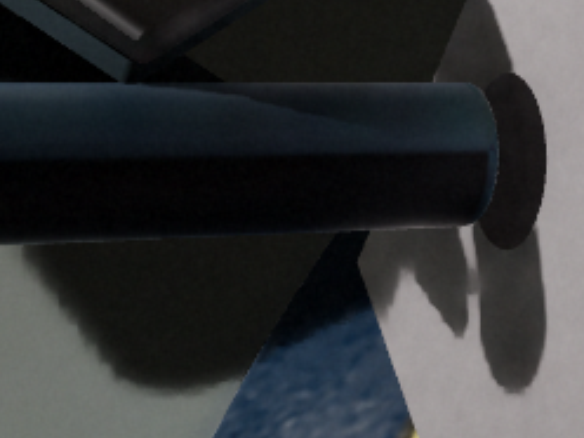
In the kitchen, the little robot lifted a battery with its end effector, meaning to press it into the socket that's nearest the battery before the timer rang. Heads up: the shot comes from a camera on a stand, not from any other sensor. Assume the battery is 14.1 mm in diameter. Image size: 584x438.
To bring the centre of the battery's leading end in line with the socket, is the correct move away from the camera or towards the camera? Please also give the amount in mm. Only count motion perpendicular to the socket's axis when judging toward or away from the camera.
Towards, 2.1 mm

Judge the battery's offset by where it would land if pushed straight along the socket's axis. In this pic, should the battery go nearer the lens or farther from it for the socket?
Nearer

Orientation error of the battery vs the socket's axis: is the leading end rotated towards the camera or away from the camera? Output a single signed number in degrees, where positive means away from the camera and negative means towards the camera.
0

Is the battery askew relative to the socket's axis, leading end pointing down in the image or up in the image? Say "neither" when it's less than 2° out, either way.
neither
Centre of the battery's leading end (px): x=471, y=153
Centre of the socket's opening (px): x=506, y=160
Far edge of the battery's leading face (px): x=441, y=154
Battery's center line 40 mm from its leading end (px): x=54, y=162
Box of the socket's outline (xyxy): [468, 73, 546, 250]
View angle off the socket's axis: 64°
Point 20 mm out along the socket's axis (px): x=311, y=163
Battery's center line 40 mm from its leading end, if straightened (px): x=54, y=157
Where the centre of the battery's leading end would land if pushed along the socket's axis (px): x=497, y=153
